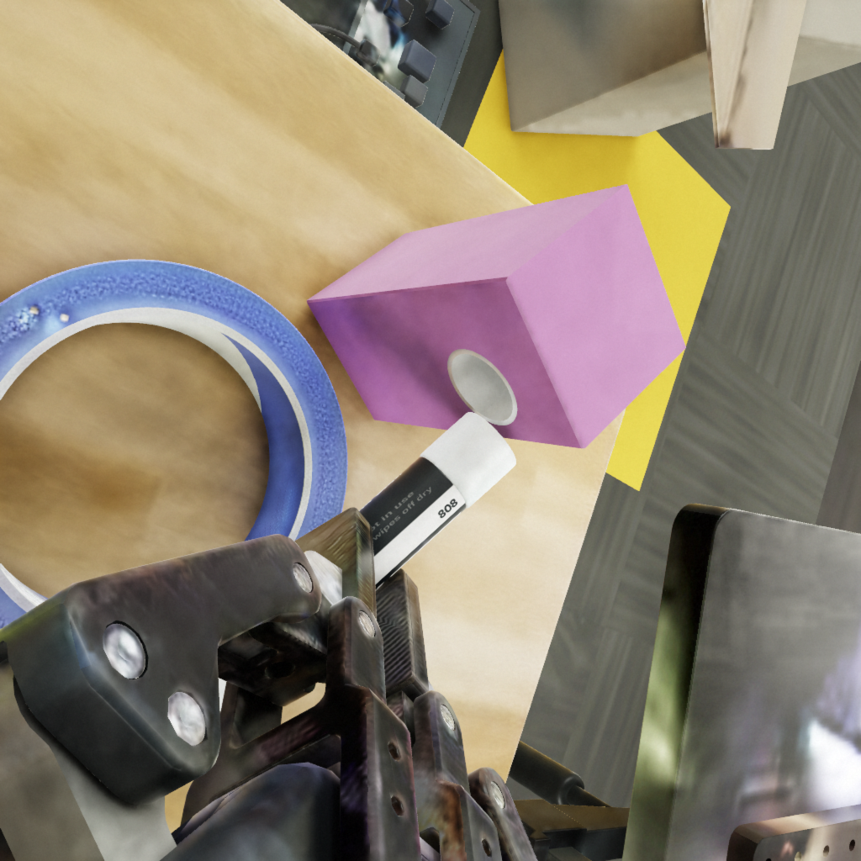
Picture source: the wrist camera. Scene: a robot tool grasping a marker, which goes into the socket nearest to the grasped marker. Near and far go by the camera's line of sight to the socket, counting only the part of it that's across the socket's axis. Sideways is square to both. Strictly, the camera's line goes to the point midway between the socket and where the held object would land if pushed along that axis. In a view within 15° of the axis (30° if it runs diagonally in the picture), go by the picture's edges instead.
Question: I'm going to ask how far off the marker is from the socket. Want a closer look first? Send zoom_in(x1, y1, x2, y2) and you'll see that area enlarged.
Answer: zoom_in(290, 310, 600, 620)
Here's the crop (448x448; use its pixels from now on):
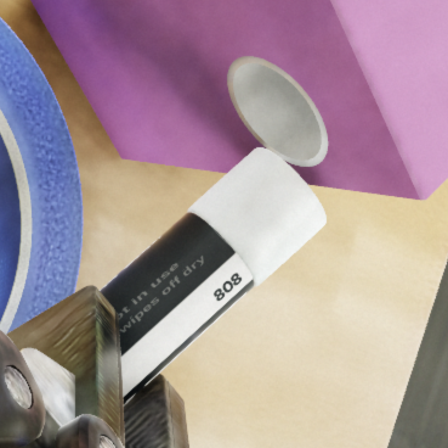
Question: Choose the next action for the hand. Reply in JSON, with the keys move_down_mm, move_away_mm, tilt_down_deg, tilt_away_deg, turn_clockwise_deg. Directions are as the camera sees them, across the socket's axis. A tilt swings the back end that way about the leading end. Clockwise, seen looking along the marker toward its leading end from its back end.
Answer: {"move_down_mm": -11.2, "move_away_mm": -8.0, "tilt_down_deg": 0, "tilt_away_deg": -14, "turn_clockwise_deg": 0}
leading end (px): [291, 185]
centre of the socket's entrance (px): [276, 112]
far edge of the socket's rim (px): [255, 132]
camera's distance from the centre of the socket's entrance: 19.1 cm
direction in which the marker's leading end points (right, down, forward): [0.73, -0.65, 0.21]
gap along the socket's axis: 2.9 mm
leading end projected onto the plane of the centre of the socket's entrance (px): [301, 176]
